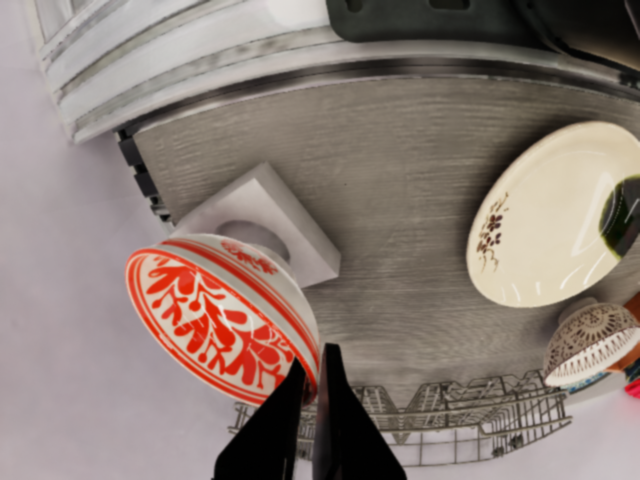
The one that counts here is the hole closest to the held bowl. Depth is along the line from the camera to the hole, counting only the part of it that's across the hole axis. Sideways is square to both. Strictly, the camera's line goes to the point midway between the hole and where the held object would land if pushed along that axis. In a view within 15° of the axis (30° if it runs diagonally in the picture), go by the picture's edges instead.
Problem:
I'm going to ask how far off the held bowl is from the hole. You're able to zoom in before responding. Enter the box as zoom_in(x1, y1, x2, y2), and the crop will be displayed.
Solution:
zoom_in(100, 130, 360, 390)
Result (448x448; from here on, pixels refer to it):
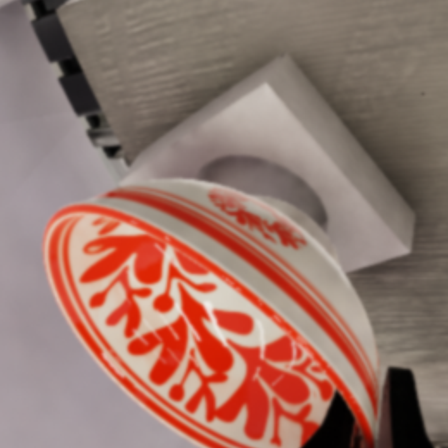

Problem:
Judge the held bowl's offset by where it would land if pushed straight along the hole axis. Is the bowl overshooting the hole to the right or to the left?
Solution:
right

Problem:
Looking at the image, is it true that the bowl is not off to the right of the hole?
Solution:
No

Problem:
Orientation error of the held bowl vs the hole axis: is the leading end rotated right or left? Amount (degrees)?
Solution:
right, 14.3°

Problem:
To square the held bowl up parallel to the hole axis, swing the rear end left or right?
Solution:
right
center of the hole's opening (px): (257, 211)
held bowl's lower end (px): (280, 251)
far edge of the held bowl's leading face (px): (263, 286)
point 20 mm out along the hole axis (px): (240, 252)
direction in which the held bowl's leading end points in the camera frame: [0.34, -0.51, 0.79]
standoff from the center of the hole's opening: 11.3 mm
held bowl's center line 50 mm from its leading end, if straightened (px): (237, 374)
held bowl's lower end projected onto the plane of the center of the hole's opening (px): (288, 228)
